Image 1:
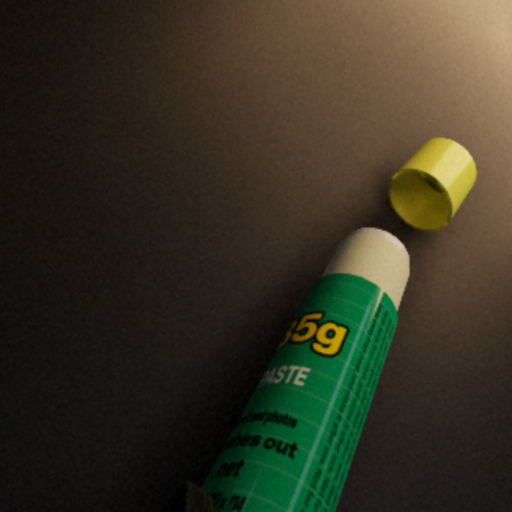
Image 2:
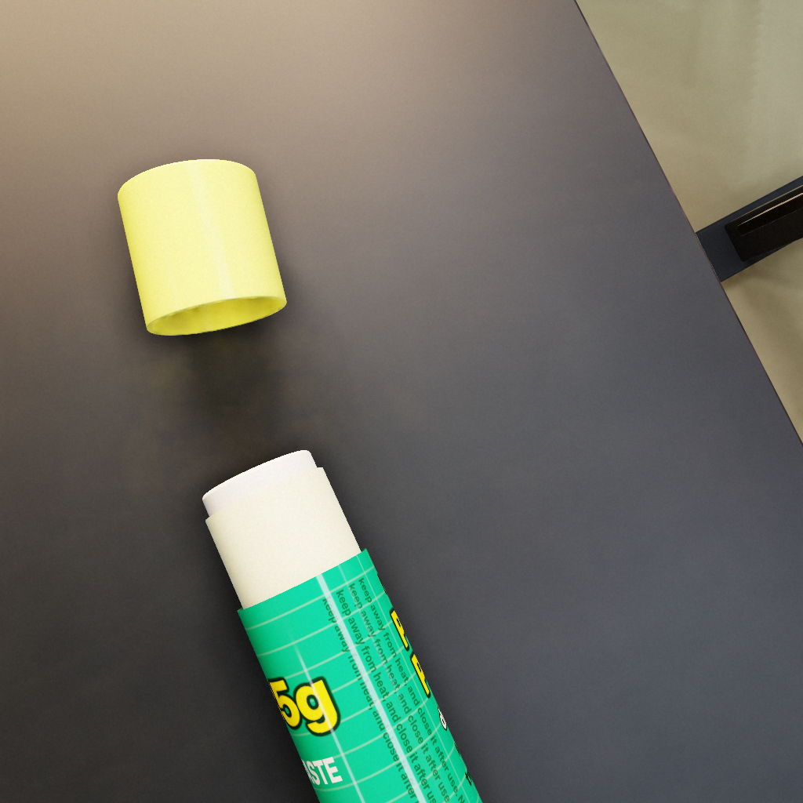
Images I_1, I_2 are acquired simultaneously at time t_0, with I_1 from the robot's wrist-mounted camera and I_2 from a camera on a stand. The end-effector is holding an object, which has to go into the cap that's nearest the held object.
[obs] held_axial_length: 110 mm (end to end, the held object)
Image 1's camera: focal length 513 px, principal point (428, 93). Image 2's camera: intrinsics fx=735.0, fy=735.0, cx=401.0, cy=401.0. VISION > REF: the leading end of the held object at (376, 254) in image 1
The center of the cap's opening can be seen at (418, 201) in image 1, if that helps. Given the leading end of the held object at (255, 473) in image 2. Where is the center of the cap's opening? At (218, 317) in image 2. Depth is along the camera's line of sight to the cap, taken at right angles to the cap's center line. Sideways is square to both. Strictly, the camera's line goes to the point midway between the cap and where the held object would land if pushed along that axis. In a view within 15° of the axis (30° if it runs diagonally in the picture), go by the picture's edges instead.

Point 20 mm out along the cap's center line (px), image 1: (396, 229)
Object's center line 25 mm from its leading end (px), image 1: (352, 309)
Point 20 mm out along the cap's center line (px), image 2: (239, 406)
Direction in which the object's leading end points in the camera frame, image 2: [-0.43, -0.90, 0.11]
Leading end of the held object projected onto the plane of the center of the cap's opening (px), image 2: (219, 317)
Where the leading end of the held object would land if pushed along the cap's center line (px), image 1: (418, 201)

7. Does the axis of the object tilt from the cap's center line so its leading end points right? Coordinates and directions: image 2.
No

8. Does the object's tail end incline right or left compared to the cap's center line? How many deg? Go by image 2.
Right, 10.5°

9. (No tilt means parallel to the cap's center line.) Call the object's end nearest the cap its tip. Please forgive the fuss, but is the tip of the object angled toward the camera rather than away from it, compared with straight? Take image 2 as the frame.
No

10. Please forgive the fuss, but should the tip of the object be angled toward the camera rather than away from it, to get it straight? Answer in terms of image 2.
Yes
